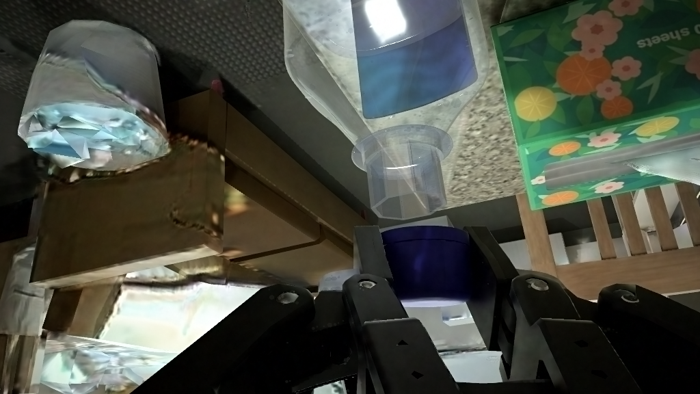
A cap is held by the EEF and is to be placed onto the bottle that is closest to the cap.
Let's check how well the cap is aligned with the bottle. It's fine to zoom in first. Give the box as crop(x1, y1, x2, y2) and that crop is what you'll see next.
crop(310, 160, 490, 340)
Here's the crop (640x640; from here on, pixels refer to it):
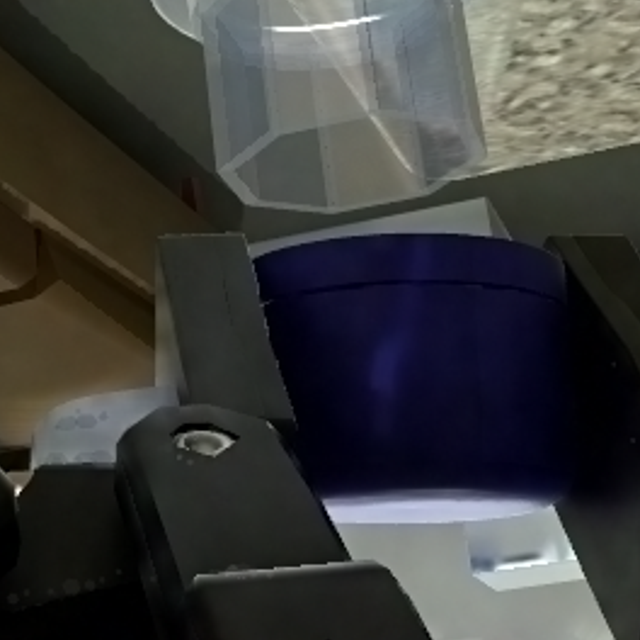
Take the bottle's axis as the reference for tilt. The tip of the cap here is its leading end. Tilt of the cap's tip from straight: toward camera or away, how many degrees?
Toward, 4.5°
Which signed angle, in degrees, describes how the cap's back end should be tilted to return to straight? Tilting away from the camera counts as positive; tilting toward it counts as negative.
-4.5°
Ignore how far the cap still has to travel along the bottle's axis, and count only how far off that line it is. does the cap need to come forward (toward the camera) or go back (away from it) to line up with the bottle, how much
forward, 7.4 mm
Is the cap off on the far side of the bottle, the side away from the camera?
Yes
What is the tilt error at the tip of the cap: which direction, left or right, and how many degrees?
Right, 5.4°
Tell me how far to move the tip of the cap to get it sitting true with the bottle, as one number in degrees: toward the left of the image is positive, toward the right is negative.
5.4°
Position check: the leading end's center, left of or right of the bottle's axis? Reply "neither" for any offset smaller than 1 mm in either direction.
right
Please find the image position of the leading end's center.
[397, 273]
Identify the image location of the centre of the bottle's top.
[352, 164]
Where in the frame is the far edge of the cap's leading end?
[401, 309]
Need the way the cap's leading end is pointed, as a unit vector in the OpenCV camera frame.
[0.00, -0.95, 0.31]
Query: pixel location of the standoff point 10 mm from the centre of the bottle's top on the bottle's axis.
[367, 273]
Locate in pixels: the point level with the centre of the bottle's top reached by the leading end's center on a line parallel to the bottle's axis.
[385, 190]
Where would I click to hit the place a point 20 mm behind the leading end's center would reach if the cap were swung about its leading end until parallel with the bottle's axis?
[428, 498]
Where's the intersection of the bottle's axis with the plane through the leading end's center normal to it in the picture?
[364, 250]
